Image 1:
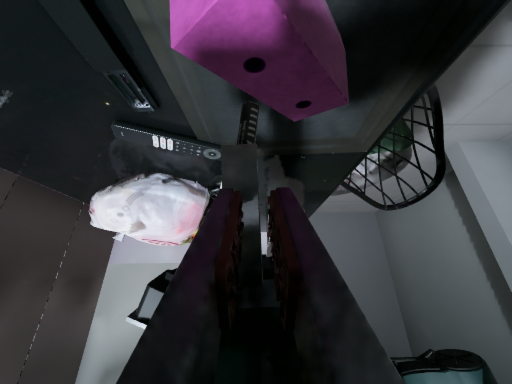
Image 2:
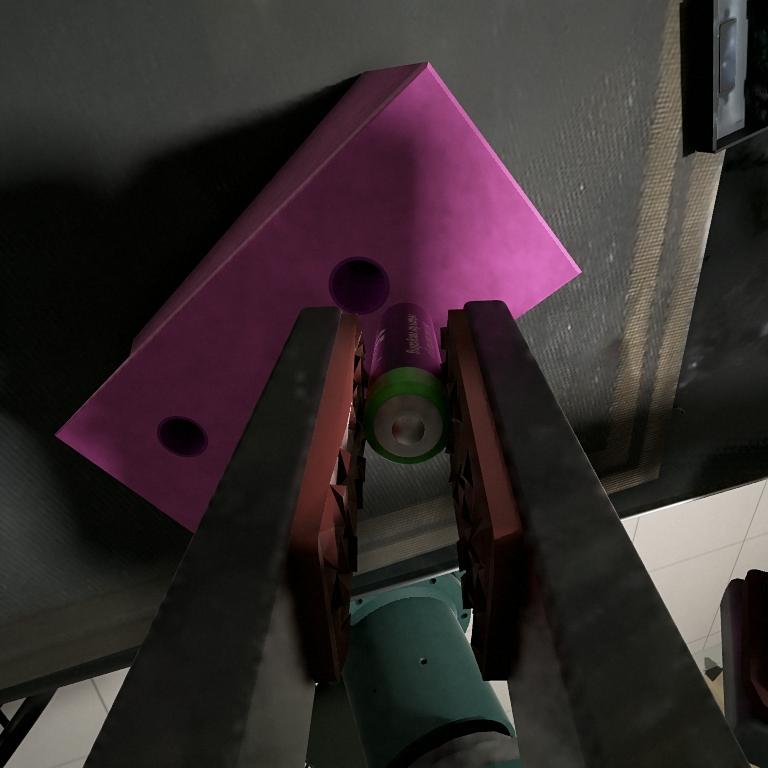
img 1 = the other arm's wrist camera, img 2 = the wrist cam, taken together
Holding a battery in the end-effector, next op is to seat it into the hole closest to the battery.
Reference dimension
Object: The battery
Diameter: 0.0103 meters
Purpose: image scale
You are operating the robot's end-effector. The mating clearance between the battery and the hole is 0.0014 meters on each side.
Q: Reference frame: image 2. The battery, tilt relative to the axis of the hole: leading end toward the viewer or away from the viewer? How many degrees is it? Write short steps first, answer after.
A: Leading end at (405, 328)
30 mm back along its center line: (407, 385)
If it were straight, that would be at (404, 419)
The difference has a component of 33.0 px toward the viewer
At about 6.19 px/mm, that's 33.0 / 6.19 = 5.3 mm
Its back end leans asin(5.3 / 30) = 10° that way, so its leading end points away from the viewer
Answer: 10° away
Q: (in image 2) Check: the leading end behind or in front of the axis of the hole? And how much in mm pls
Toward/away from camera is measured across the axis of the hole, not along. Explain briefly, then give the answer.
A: Image 2: leading end at (405, 328), hole at (359, 286)
Image 1: leading end at (251, 105), hole at (254, 65)
Let g be the gap along the axis, d the offset away from image 2's camera, and s the offset to the right in image 2
s ≈ 10.8 mm
In image 2 it looks 5.6 mm out along the axis: 0.36 g + 0.93 d - 0.11 s = 5.6
In image 1 it looks 19.1 mm out along the axis: 0.81 g + 0.11 d - 0.58 s = 19.1
Solving: g = 32.0 mm, d = -5.1 mm
Answer: 5.1 mm in front
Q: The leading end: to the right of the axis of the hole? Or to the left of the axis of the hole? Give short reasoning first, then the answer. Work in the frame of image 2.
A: Leading end at (405, 328), hole at (359, 286)
Gap along the axis ≈ 31.9 mm
Pushed straight in, it lands at (406, 271)
Its miss has a component of 45.0 px to the right
Scale that way ≈ 4.18 px/mm
Offset = 45.0 / 4.18 = 10.8 mm
Answer: Right
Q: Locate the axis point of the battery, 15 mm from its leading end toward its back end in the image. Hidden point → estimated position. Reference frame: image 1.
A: (247, 131)
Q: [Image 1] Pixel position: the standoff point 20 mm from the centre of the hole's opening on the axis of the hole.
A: (255, 96)
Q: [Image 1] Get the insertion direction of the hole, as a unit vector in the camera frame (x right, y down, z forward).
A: [-0.05, -1.00, 0.05]
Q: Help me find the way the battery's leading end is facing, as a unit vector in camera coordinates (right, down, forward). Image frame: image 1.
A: [0.13, -0.99, 0.06]
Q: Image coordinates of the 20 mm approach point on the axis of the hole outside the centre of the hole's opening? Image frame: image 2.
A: (351, 320)
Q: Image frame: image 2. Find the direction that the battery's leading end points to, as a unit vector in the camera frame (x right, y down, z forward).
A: [0.03, -0.35, 0.94]
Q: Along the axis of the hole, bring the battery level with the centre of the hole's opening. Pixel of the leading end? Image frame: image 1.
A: (248, 52)
